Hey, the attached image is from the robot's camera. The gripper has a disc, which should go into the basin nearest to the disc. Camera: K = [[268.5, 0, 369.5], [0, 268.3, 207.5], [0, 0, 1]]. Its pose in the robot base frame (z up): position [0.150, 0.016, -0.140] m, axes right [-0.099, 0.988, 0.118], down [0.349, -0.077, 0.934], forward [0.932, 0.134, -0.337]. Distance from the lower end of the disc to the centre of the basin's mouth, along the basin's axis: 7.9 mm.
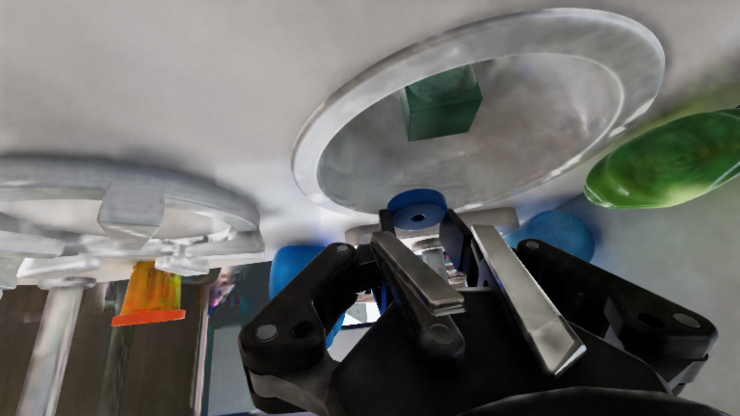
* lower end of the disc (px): (415, 203)
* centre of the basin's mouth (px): (451, 171)
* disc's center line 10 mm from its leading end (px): (418, 218)
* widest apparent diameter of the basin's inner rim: 317 px
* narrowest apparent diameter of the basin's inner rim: 134 px
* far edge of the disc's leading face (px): (419, 217)
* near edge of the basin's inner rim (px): (447, 71)
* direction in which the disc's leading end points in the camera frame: [-0.06, -0.85, 0.52]
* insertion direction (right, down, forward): [-0.12, -0.93, 0.34]
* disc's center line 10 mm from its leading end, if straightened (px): (418, 219)
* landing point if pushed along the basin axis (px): (413, 192)
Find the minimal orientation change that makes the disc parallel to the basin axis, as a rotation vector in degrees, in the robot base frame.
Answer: [-4, 11, 0]
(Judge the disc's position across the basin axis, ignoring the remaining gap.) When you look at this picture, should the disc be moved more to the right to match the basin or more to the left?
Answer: right
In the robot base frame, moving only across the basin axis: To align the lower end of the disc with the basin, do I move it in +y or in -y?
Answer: +y
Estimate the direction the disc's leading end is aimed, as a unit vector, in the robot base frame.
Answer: [0.19, 0.07, -0.98]
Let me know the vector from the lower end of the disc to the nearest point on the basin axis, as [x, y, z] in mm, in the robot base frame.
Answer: [-25.7, 14.6, 0.0]
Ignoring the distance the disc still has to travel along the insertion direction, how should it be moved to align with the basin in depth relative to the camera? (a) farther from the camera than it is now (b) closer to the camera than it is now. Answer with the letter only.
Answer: b
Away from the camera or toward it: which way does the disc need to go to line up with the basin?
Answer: toward
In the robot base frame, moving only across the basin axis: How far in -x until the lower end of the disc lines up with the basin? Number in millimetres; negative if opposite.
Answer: 26
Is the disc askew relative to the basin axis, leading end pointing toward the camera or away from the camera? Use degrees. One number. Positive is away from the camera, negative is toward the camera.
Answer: 12
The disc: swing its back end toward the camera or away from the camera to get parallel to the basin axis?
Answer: away
